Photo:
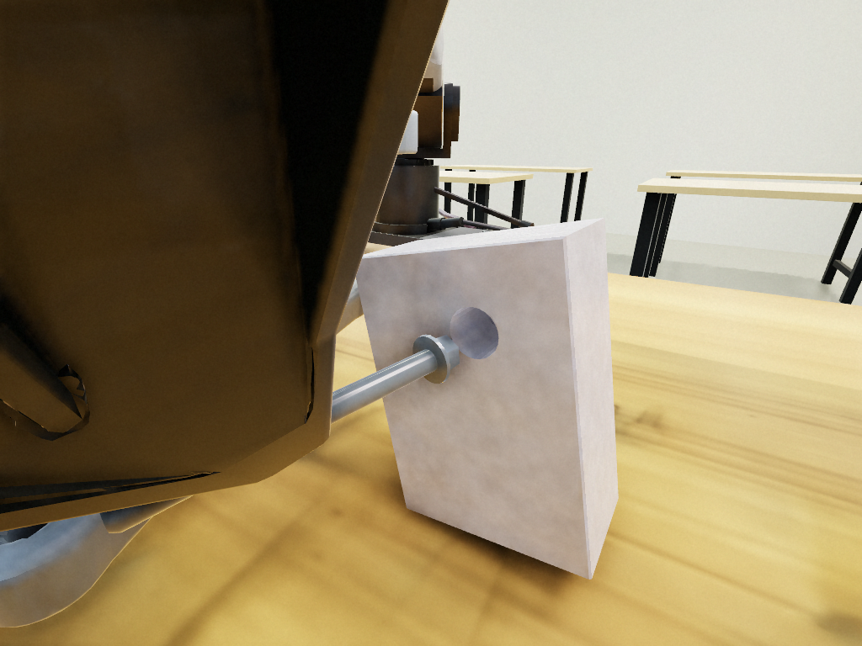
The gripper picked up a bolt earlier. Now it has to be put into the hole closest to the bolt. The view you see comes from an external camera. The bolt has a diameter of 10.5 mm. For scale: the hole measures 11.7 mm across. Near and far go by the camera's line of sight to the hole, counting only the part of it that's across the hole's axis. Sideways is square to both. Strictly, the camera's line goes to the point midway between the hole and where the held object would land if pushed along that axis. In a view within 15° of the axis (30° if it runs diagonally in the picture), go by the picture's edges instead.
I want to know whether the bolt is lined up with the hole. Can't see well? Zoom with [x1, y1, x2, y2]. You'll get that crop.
[280, 230, 530, 480]
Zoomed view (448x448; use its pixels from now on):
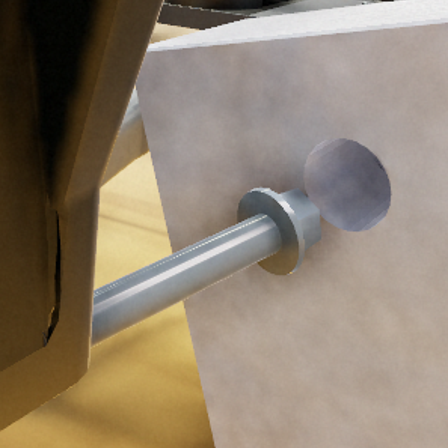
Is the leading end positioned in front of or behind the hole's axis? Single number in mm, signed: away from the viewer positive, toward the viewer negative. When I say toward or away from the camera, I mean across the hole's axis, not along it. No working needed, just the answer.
5.3
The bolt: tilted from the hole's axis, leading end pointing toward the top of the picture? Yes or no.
No
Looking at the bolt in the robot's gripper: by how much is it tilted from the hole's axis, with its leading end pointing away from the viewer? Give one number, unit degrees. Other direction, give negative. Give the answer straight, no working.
-11
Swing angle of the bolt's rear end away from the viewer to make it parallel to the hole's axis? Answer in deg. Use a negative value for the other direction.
-11
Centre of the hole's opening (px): (345, 185)
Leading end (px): (303, 215)
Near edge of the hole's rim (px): (380, 161)
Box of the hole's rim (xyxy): [303, 138, 391, 231]
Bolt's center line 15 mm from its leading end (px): (205, 263)
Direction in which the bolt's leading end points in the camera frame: [0.73, -0.30, 0.62]
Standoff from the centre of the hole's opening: 3.2 mm
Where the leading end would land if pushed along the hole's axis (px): (317, 206)
